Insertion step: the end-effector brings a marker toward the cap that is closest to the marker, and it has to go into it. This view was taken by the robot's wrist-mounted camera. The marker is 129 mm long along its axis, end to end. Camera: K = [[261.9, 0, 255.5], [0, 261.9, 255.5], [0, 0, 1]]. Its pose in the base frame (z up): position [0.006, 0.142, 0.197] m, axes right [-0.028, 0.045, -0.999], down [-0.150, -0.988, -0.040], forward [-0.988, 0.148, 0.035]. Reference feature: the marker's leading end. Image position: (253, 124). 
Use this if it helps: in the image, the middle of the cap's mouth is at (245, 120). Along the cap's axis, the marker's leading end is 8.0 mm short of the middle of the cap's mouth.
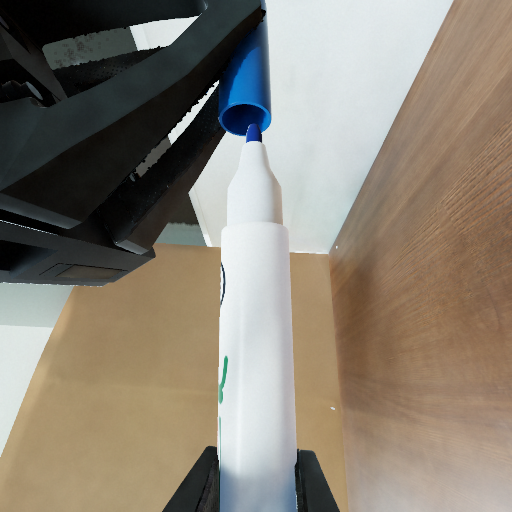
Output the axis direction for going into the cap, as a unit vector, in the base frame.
[0.00, 1.00, 0.06]

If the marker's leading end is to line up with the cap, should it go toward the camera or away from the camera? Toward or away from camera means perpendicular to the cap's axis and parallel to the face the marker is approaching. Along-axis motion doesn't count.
away

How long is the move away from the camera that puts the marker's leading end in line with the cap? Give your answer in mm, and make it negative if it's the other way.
10

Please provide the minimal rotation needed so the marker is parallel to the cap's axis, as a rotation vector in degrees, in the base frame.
[0, 0, -1]

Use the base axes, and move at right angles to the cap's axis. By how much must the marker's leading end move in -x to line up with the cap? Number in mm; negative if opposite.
10

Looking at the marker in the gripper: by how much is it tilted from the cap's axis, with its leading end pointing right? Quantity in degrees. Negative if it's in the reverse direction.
0

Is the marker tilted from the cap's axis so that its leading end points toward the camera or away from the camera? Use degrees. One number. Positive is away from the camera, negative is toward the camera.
1

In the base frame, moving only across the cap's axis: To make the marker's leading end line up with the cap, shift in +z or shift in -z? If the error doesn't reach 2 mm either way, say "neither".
+z

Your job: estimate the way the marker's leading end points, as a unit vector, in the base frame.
[-0.02, 1.00, 0.06]
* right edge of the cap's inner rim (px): (268, 120)
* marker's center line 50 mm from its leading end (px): (255, 331)
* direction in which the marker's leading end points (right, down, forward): [-0.01, -0.98, 0.17]
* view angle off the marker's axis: 53 degrees
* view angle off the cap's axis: 54 degrees
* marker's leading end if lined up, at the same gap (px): (245, 146)
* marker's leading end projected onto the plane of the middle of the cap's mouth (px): (253, 95)
